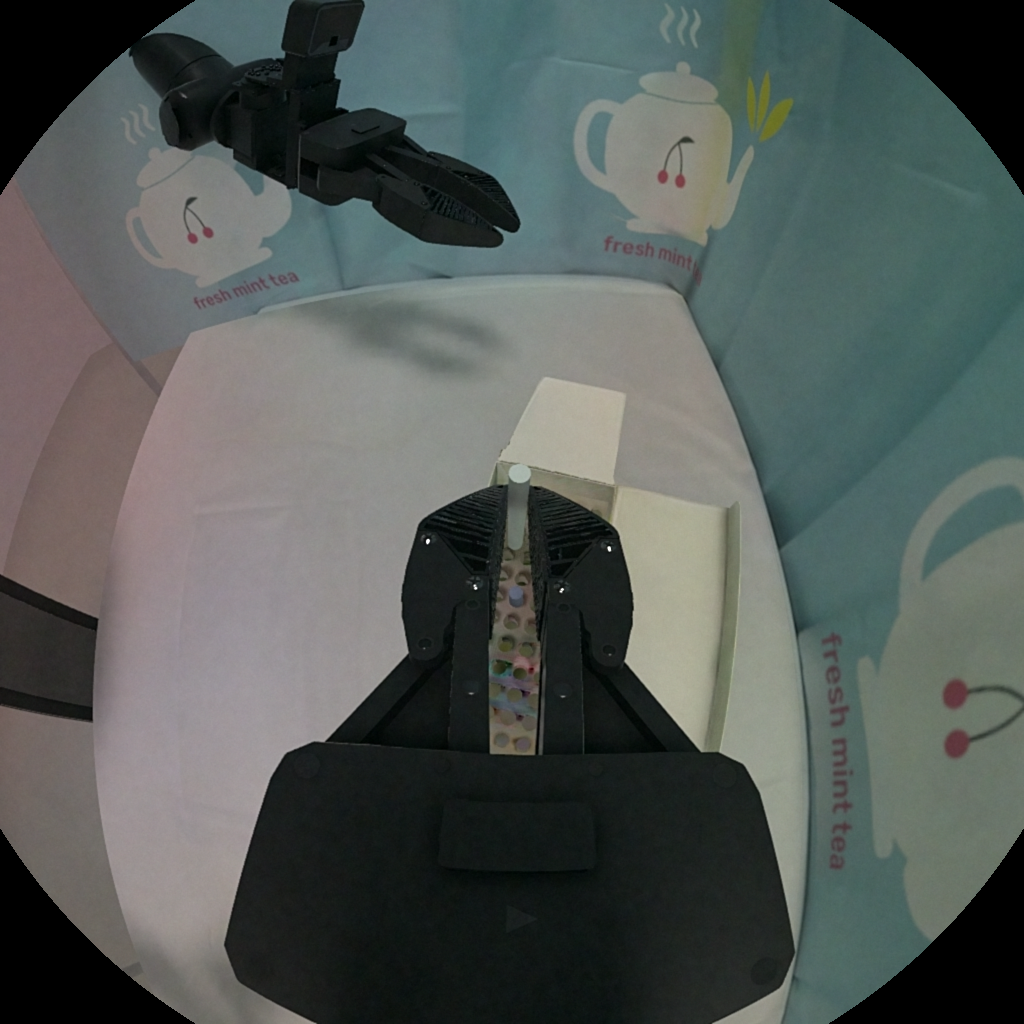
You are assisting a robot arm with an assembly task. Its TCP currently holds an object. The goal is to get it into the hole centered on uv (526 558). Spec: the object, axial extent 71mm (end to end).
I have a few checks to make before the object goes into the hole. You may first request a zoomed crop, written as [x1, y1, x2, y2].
[460, 500, 560, 600]
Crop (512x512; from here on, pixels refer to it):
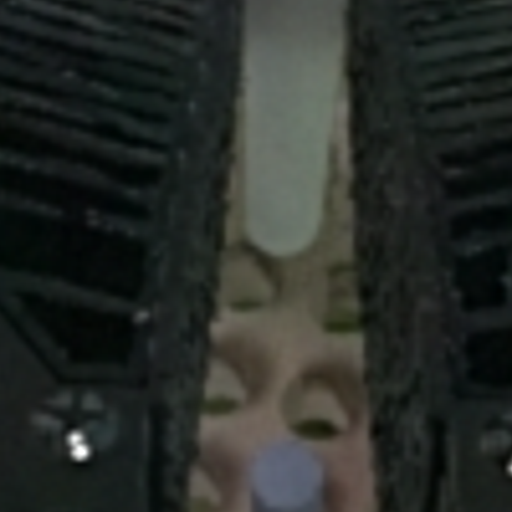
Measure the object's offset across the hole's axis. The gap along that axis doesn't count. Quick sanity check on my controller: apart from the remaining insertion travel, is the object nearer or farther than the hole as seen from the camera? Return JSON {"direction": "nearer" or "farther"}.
{"direction": "nearer"}
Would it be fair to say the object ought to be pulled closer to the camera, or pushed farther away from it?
pushed
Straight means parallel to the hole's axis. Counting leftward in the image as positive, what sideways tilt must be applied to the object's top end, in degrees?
2°
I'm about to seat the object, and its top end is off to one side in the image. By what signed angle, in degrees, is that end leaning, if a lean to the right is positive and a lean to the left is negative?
2°
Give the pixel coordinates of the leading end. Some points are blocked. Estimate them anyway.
(281, 221)
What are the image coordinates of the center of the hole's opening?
(342, 300)
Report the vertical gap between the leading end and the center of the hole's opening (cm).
3.4
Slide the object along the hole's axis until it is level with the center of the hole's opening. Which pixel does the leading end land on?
(283, 327)
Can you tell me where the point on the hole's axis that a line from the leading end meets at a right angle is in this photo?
(349, 190)
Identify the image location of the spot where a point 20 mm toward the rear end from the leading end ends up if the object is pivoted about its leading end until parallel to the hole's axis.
(280, 143)
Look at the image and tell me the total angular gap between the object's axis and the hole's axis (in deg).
2
